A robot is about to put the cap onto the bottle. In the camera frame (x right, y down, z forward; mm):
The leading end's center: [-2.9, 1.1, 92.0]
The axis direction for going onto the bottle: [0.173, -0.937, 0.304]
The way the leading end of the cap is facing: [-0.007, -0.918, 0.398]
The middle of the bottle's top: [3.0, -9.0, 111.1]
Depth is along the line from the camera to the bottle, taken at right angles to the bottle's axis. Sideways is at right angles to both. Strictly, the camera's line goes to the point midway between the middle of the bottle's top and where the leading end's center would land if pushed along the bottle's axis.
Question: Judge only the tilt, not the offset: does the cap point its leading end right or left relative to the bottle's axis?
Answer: Left
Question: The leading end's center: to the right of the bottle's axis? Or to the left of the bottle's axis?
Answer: Left
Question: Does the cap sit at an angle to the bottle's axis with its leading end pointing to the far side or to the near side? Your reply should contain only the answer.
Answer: Far side
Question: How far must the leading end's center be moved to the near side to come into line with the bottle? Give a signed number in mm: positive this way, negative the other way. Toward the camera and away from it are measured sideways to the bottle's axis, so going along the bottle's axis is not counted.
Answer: -15
